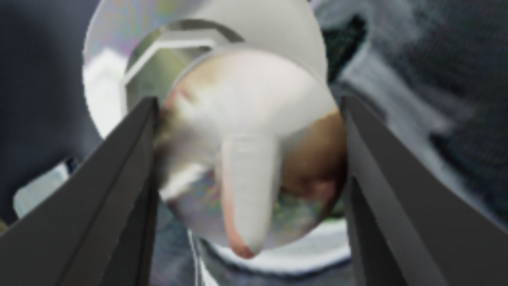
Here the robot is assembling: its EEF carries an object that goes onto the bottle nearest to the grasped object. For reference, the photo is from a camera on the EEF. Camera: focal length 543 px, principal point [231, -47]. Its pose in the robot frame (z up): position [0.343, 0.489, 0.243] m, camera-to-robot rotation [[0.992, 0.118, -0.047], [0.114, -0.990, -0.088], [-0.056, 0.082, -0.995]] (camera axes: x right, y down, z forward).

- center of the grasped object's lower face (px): [249, 128]
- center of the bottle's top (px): [187, 108]
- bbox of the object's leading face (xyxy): [162, 41, 338, 214]
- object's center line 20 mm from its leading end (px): [248, 172]
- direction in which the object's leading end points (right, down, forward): [0.04, -0.05, 1.00]
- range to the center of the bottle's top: 12.2 cm
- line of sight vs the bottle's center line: 22 degrees
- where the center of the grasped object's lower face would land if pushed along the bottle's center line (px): [250, 123]
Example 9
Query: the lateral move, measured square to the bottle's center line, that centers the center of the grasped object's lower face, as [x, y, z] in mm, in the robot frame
[-13.7, 1.6, 0.0]
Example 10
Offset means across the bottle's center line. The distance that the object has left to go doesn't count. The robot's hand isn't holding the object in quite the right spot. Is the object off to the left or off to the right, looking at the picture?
It's off to the right.
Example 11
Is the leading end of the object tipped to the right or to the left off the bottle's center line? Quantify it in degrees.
0 degrees
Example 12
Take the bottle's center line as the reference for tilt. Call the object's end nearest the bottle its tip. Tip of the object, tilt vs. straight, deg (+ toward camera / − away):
-2°
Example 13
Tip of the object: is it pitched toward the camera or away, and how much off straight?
Away, 2°
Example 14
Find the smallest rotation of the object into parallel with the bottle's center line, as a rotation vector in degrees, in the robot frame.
[2, -1, 0]
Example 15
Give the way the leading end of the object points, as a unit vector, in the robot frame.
[-0.01, -0.03, -1.00]
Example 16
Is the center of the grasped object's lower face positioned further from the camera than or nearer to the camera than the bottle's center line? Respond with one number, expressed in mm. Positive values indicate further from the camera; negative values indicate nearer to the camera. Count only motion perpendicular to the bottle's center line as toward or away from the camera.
0
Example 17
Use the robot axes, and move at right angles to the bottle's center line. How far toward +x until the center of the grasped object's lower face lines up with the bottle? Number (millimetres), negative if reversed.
-14
